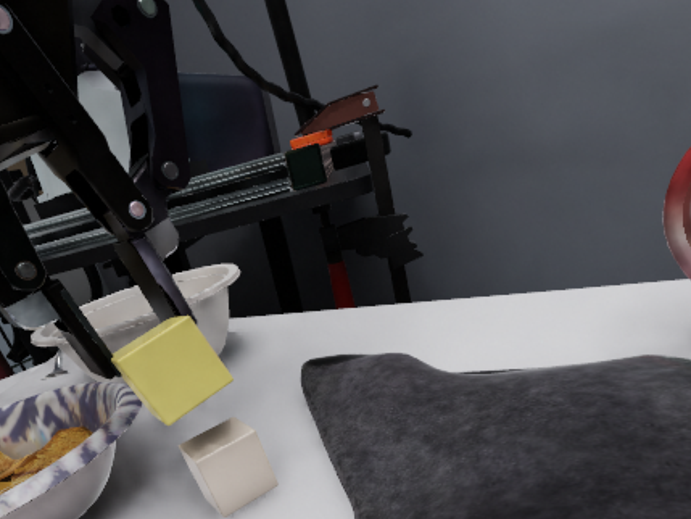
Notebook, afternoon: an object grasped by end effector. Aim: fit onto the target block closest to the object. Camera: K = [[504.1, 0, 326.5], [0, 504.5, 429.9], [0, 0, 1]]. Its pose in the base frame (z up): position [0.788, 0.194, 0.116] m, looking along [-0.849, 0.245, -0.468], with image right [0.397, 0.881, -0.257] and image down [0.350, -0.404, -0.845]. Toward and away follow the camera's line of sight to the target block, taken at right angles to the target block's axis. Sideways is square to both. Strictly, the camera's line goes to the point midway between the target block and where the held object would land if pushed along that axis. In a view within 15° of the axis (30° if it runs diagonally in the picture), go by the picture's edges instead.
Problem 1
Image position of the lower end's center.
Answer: [192, 398]
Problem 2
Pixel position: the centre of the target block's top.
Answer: [215, 437]
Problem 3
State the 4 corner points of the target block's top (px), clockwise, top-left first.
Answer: [176, 445], [233, 415], [256, 428], [195, 462]
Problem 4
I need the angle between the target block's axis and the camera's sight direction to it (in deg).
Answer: 66°
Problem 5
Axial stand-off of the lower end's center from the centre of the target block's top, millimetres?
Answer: 18.3 mm
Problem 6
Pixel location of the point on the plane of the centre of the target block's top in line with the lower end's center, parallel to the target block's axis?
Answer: [209, 438]
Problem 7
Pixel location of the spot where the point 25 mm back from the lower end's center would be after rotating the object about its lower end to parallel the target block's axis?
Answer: [166, 338]
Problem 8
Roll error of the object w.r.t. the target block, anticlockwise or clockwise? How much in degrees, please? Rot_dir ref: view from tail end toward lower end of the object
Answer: clockwise, 1°
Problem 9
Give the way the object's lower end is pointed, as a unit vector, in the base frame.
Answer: [0.11, 0.19, -0.98]
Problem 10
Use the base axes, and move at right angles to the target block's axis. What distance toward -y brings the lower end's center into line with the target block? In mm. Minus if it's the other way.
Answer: -2.3
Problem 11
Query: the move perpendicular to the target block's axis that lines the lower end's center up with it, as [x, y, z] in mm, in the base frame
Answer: [1.1, 2.3, 0.0]
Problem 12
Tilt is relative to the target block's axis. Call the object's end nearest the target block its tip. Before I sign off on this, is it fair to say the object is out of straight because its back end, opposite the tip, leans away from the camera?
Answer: Yes
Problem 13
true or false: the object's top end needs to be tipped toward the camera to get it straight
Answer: true
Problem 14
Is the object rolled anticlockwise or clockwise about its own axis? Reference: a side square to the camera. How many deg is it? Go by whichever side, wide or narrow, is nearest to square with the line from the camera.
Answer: anticlockwise, 8°
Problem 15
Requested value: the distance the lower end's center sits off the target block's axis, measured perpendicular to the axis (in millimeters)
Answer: 2.6 mm
